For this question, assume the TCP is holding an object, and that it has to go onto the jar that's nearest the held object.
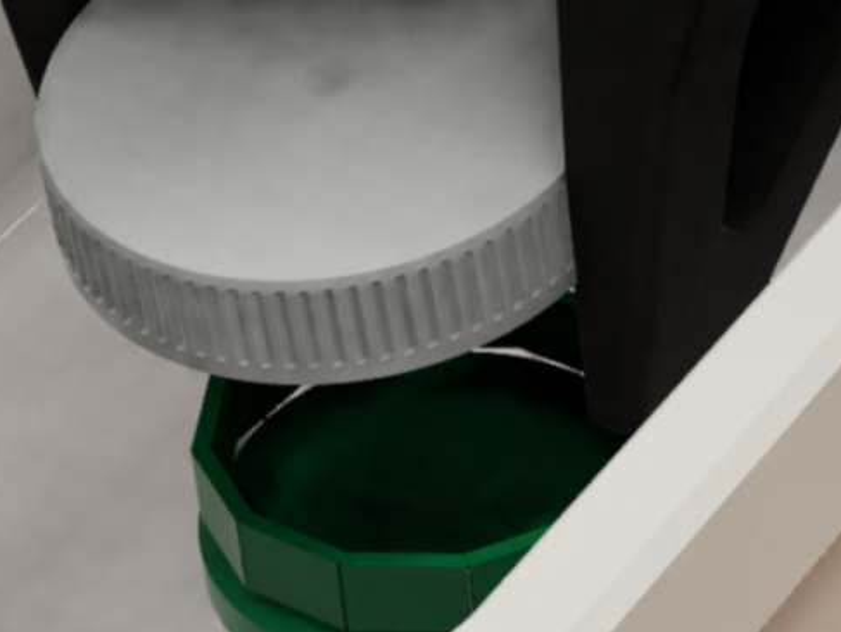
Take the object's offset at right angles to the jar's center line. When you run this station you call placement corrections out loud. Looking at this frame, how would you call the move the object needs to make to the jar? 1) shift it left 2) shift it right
2
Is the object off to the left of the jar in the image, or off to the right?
It's off to the left.
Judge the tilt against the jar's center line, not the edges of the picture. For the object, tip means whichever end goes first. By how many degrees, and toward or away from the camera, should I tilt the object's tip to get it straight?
6 degrees, toward the camera.
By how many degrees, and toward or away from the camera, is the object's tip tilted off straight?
6 degrees, away from the camera.
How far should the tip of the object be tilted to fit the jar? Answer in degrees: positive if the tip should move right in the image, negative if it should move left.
-3°
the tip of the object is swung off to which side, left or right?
right
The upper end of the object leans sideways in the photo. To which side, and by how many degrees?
Left, 3°
